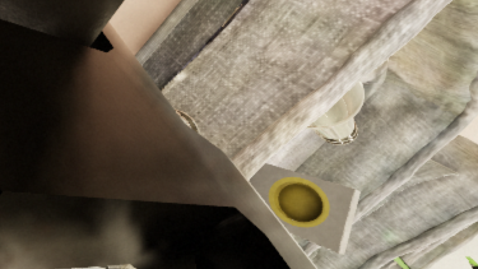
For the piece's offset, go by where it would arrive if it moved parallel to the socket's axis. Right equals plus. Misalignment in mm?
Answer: 4.5 mm

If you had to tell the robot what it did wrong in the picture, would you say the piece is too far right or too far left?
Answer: I'd say it's too far right.

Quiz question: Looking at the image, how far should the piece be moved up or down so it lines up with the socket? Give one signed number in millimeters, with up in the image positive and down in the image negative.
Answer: -5.7 mm

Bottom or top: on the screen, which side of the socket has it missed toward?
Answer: top

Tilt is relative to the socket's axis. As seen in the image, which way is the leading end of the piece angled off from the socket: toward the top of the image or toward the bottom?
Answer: top

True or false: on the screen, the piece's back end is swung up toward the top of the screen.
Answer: False
